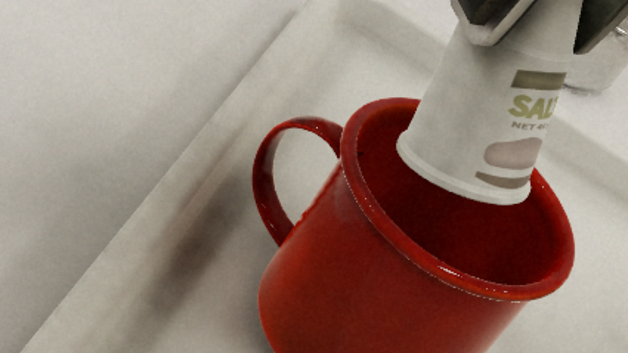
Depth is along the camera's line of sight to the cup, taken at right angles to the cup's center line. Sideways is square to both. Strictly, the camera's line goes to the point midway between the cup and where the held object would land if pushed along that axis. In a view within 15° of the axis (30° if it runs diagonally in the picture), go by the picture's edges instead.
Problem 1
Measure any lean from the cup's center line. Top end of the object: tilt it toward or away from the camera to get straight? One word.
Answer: toward
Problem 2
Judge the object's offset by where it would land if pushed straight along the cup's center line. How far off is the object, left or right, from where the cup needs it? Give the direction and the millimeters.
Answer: 5 mm left
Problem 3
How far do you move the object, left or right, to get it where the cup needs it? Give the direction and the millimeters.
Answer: 5 mm right
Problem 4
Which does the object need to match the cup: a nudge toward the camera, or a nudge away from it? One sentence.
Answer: It needs a nudge away from the camera.
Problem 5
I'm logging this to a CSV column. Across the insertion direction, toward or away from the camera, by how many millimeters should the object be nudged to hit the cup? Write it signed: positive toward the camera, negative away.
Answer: -15
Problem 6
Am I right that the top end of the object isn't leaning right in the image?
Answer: Yes
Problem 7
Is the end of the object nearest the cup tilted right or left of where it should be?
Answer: right
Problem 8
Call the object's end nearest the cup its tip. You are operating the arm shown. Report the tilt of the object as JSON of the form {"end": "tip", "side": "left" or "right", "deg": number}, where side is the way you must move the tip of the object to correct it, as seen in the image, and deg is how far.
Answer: {"end": "tip", "side": "left", "deg": 12.9}
